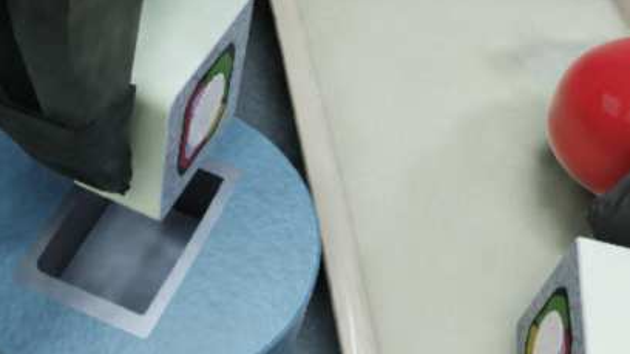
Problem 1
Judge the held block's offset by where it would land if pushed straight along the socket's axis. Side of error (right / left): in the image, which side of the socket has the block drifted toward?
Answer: Right

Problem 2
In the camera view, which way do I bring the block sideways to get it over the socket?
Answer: To the left

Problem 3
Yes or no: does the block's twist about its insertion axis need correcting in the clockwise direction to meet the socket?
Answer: No

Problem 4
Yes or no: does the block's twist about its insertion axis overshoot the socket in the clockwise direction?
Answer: Yes

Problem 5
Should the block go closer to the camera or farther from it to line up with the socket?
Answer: Closer

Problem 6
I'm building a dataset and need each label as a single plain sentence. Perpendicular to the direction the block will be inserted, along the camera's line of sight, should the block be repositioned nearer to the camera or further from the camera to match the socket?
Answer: It should be repositioned nearer to the camera.

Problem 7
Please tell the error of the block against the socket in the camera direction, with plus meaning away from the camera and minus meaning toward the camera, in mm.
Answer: +8 mm

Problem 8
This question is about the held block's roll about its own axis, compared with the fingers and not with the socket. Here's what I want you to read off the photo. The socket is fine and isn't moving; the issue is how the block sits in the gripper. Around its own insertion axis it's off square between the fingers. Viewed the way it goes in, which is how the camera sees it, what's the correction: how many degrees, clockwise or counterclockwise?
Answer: 5 degrees clockwise

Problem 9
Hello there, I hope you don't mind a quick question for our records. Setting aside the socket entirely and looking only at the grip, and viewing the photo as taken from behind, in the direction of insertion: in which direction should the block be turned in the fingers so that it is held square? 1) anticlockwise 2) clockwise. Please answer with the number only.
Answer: 2

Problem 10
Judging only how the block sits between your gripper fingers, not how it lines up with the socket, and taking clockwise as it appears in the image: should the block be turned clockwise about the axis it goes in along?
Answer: Yes
